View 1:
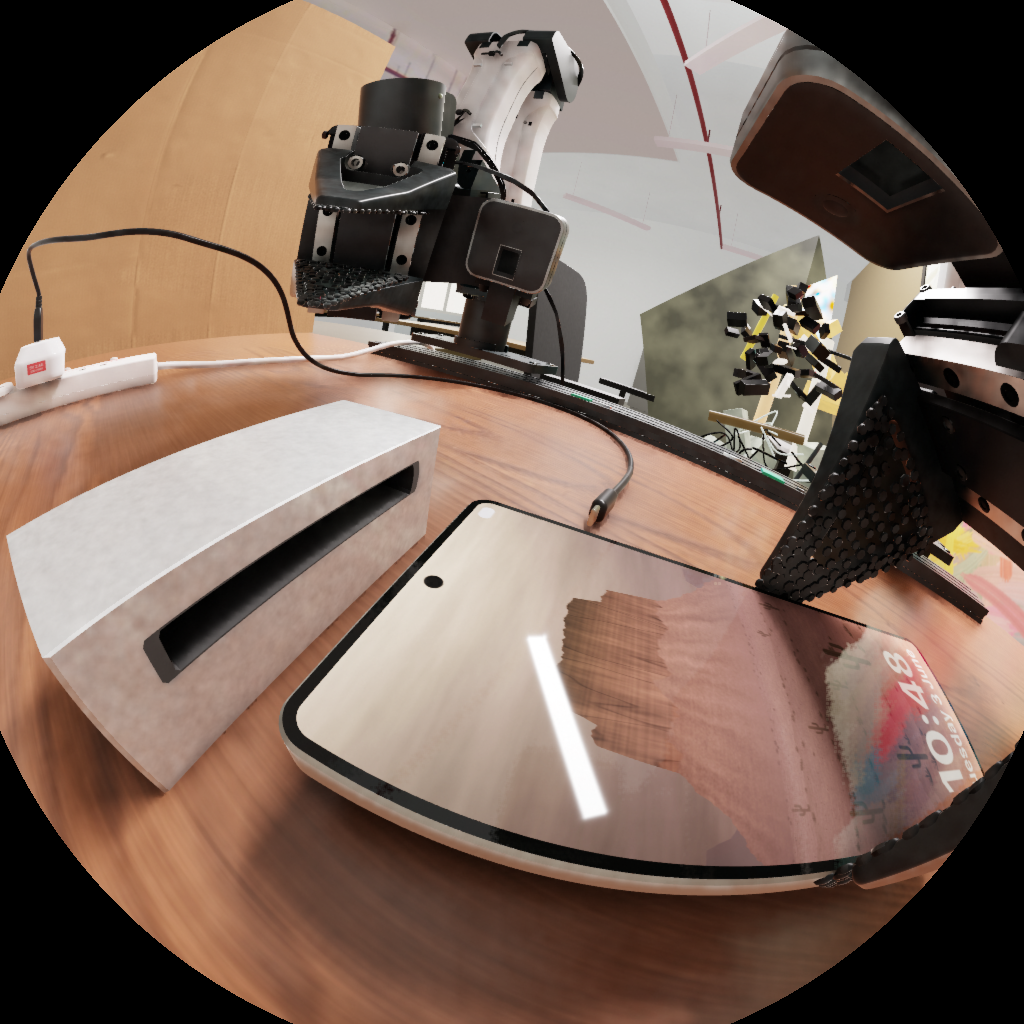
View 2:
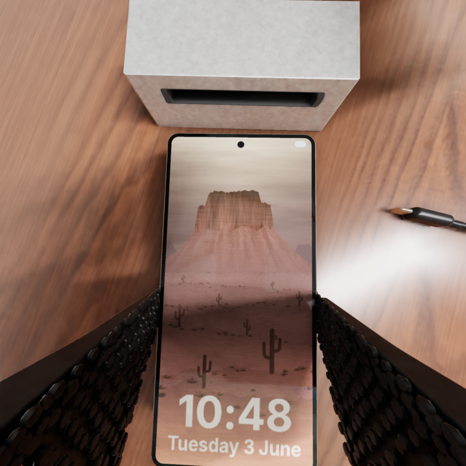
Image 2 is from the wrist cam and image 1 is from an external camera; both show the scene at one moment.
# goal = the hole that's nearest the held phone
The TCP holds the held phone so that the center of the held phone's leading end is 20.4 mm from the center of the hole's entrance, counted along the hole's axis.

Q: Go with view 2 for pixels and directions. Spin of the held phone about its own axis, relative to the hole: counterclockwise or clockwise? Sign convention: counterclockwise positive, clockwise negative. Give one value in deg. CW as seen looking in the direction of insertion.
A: 0

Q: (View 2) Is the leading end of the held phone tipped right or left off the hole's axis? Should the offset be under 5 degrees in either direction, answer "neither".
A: neither

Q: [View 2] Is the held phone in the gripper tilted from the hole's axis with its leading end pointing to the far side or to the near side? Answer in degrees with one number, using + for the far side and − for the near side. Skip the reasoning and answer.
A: 0

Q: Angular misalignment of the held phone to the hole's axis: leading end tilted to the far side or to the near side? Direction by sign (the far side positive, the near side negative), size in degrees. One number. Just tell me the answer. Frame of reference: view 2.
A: 0
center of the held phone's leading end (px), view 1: (401, 585)
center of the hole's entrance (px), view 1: (320, 539)
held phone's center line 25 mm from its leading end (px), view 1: (525, 633)
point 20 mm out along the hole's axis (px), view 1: (399, 576)
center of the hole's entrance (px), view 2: (242, 98)
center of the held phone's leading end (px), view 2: (241, 137)
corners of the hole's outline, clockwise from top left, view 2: (165, 89), (319, 92), (311, 106), (172, 103)
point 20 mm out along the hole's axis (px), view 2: (240, 134)
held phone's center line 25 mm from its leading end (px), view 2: (240, 182)
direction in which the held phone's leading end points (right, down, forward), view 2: [0.03, -1.00, 0.07]
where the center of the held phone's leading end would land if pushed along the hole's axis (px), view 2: (242, 101)
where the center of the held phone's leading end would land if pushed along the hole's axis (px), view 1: (321, 547)

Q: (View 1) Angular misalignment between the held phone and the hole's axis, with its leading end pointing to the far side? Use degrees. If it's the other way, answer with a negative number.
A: 0

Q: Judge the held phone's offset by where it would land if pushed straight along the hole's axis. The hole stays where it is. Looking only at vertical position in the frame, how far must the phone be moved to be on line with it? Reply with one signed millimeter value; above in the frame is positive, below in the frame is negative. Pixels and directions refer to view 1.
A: +1.5 mm

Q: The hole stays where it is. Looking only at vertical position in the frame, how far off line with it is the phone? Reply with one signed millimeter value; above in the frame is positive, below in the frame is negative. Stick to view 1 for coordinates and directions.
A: -1.5 mm
